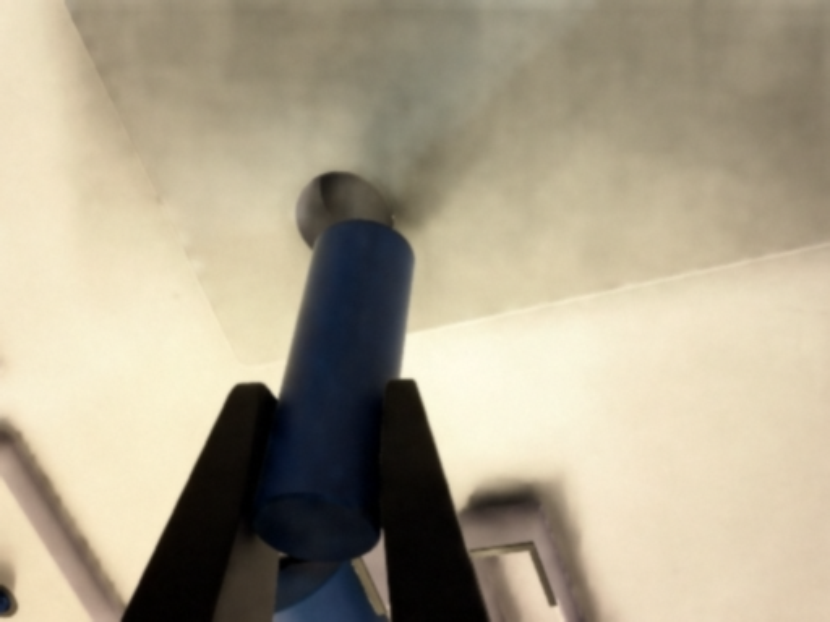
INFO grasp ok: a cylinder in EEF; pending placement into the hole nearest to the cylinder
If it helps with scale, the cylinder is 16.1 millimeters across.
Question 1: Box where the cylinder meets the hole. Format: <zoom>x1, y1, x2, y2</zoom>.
<zoom>110, 122, 610, 622</zoom>
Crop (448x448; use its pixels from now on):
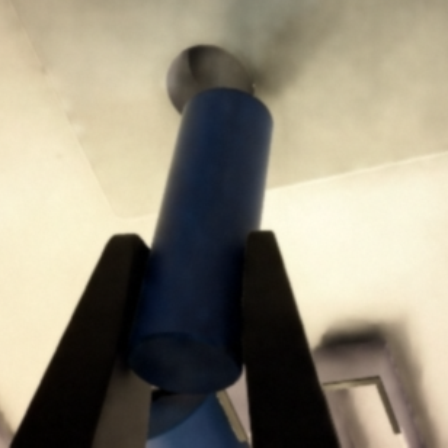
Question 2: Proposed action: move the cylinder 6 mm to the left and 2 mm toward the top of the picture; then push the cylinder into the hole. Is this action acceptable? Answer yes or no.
No. Swing the cylinder's tail end 6° to the left and 19° toward the top of the picture, pivoting on its leading end. Then make that move, and slide it straight in.
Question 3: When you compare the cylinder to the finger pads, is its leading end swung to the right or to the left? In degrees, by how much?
2° right
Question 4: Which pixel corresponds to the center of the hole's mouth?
[209, 88]
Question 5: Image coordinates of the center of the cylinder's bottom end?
[228, 120]
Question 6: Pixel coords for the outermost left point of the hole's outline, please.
[166, 84]
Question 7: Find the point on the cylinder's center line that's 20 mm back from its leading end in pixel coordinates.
[212, 205]
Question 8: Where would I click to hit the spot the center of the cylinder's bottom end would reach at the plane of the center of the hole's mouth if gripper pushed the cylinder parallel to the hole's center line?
[241, 98]
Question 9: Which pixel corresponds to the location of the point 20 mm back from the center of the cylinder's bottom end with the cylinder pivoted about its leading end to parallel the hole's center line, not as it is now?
[195, 172]
